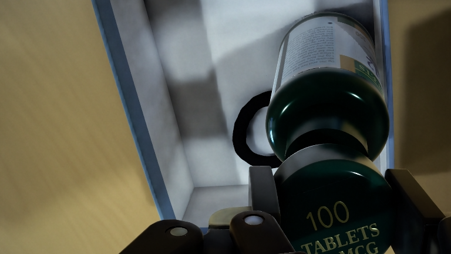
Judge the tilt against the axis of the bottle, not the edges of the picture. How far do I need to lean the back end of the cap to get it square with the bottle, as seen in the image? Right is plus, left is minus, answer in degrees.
-8°
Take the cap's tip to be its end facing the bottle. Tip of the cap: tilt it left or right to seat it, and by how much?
Right by 8°
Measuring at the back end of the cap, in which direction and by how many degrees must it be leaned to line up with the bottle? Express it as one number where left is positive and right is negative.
+8°
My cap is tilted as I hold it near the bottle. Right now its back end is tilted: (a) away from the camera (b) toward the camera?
b
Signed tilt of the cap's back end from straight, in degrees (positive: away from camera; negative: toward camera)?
-14°
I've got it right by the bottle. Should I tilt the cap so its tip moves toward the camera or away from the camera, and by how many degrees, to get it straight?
Tip toward the camera, 14°
